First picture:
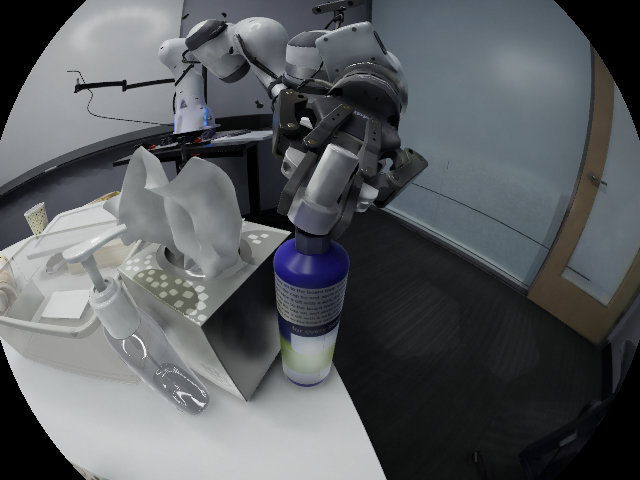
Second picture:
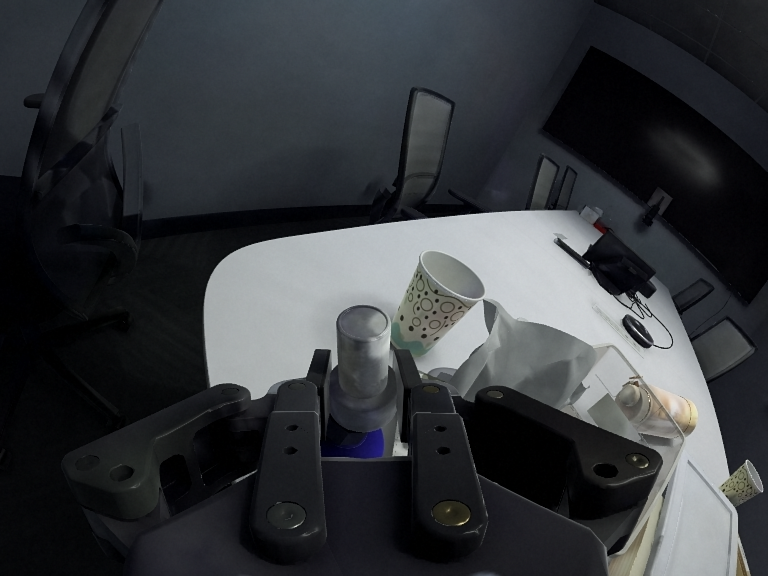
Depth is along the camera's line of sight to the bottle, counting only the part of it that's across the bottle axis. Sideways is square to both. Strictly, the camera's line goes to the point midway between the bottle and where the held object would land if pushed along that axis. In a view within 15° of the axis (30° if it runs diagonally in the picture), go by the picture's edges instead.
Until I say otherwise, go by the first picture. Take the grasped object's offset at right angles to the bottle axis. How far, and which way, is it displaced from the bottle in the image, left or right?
2.5 mm left
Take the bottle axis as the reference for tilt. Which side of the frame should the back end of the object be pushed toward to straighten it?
Left
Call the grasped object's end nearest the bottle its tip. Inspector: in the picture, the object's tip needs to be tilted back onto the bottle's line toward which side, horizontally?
Right
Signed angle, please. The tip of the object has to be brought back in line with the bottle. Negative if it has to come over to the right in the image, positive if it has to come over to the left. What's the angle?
-22°
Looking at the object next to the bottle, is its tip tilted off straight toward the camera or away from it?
Its tip is tilted off away from the camera.
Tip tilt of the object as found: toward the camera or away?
As found, the tip is tilted 4° away from the camera.
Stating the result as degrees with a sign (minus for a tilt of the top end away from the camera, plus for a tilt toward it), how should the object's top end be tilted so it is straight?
-4°
